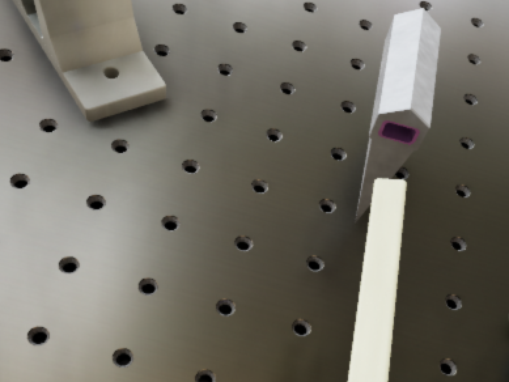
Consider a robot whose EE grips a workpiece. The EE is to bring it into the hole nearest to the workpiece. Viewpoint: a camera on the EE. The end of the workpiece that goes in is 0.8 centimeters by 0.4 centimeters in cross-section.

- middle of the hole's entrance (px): [398, 132]
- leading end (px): [390, 183]
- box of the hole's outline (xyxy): [380, 121, 417, 143]
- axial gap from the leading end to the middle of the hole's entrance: 27.0 mm
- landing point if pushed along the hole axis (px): [400, 107]
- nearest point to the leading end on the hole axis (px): [388, 206]
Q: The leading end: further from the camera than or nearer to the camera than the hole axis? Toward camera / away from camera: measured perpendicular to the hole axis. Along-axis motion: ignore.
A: nearer
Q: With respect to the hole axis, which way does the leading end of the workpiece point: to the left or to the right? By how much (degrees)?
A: left, 1.1°
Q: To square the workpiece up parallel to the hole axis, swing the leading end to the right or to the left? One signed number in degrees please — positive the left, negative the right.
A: -1.1
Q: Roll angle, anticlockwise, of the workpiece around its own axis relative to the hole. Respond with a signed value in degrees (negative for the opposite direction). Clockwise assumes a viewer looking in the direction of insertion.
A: 15.3
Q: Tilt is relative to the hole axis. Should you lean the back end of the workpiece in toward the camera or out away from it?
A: away
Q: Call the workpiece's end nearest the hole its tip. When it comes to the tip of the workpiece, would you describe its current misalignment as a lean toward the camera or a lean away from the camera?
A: Away
